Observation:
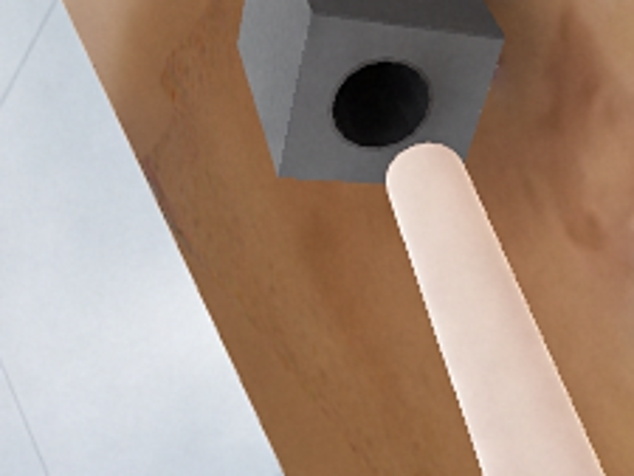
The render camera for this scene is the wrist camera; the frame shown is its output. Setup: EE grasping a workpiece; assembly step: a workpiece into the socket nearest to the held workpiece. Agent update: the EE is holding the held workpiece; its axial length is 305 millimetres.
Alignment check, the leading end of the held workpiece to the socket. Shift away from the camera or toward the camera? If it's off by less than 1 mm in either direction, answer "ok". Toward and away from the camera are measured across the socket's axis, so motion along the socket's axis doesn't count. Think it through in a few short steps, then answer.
Leading end at (425, 178), socket at (381, 105)
Gap along the axis ≈ 15.6 mm
Pushed straight in, it lands at (396, 113)
Its miss has a component of 13.0 px away from the camera
Scale that way ≈ 5.81 px/mm
Offset = 13.0 / 5.81 = 2.2 mm
=> toward
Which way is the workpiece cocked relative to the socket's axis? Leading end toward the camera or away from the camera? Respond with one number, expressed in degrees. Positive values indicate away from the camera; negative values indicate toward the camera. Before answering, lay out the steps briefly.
Leading end at (425, 178)
50 mm back along its center line: (527, 409)
If it were straight, that would be at (549, 457)
The difference has a component of 47.4 px toward the camera
At about 5.6 px/mm, that's 47.4 / 5.6 = 8.5 mm
Its tail end leans asin(8.5 / 50) = 10° that way, so its leading end points away from the camera
=> 10
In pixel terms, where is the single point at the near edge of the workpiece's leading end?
(411, 145)
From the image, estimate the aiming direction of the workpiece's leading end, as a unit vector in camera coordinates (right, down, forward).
[-0.32, -0.58, 0.75]
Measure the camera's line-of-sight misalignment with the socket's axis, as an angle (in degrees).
36 degrees
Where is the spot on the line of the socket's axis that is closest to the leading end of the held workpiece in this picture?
(409, 171)
